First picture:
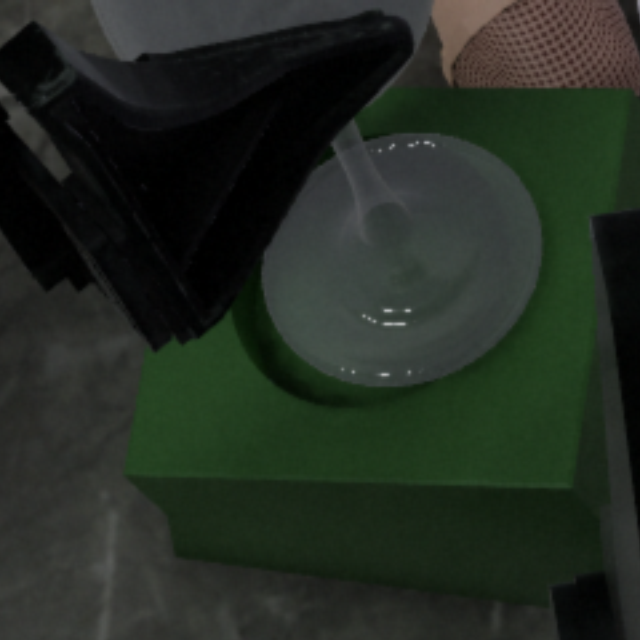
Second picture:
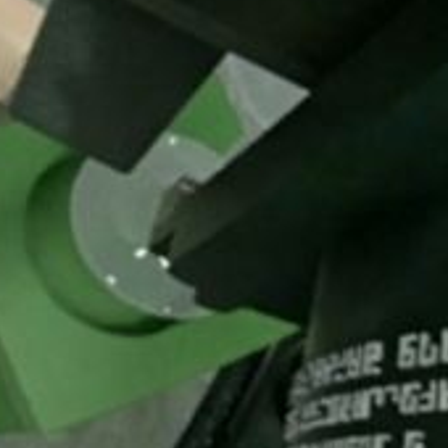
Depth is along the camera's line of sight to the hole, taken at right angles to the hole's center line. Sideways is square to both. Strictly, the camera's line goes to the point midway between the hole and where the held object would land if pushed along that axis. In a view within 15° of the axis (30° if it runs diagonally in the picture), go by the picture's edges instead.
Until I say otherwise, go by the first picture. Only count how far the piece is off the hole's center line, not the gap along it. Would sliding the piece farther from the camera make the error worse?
No
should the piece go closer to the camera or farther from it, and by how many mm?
farther from the camera, 10.1 mm
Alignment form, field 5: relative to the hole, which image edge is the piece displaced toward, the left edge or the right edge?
Right edge
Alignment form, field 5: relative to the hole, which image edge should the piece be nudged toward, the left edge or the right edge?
Left edge
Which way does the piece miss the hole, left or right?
right
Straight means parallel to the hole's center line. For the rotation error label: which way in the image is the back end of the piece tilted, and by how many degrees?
Right, 9°
